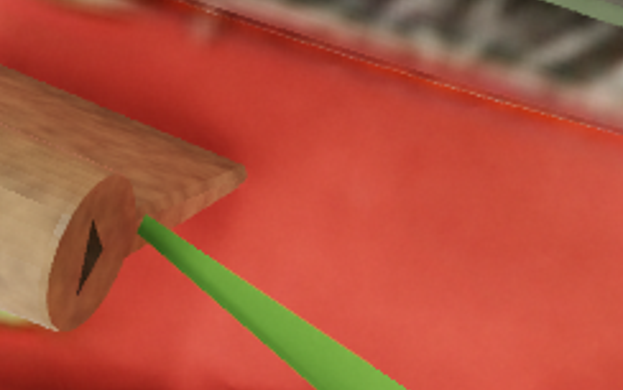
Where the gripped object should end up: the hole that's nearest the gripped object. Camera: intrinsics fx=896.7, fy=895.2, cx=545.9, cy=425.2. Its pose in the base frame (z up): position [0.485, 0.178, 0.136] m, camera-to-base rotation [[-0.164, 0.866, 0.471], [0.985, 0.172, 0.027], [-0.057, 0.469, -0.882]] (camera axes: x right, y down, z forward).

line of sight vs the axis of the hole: 69.5°
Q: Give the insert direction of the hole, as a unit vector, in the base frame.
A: [-0.23, -0.97, 0.00]
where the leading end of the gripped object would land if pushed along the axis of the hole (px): [120, 213]
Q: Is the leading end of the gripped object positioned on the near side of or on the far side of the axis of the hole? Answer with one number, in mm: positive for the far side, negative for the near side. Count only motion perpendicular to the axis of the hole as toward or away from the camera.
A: 2
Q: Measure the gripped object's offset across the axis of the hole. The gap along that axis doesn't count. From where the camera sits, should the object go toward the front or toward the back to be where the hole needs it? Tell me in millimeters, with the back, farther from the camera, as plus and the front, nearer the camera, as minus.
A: -2 mm
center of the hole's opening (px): [93, 254]
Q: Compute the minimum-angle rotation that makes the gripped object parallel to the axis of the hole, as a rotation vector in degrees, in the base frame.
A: [-13, 3, 11]
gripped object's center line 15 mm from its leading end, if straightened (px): [298, 286]
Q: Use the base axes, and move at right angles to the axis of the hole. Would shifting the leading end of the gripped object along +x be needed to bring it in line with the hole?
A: yes
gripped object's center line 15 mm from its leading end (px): [273, 322]
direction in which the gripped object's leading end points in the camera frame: [-0.80, -0.61, -0.01]
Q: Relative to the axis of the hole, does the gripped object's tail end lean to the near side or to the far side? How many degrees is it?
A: near side, 7.3°
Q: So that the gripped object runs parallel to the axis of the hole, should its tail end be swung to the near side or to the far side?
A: far side
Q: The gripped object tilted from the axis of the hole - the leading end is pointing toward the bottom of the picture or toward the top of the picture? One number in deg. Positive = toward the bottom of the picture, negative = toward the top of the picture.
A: -15.3
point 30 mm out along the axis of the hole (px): [410, 380]
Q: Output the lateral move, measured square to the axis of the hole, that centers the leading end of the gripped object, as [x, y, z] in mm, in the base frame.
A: [2.7, -0.7, 3.9]
